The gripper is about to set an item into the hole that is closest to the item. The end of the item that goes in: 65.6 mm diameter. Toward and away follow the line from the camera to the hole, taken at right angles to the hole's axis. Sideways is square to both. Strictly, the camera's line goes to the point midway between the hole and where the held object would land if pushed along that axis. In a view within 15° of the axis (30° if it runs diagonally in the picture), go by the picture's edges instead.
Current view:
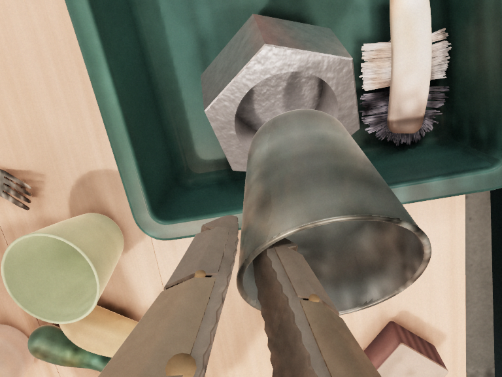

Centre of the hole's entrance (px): [286, 120]
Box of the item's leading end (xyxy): [249, 107, 345, 182]
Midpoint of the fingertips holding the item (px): [244, 243]
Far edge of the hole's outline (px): [300, 157]
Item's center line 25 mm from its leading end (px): [306, 180]
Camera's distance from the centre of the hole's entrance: 23.4 cm
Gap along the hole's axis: 31.3 mm
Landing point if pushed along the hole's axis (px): [285, 116]
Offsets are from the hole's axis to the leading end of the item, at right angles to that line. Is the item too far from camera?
No
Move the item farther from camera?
Yes
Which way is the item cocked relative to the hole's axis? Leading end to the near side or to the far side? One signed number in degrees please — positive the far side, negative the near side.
-1
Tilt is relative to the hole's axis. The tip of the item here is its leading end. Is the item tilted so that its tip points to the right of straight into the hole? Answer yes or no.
yes
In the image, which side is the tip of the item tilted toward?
Right
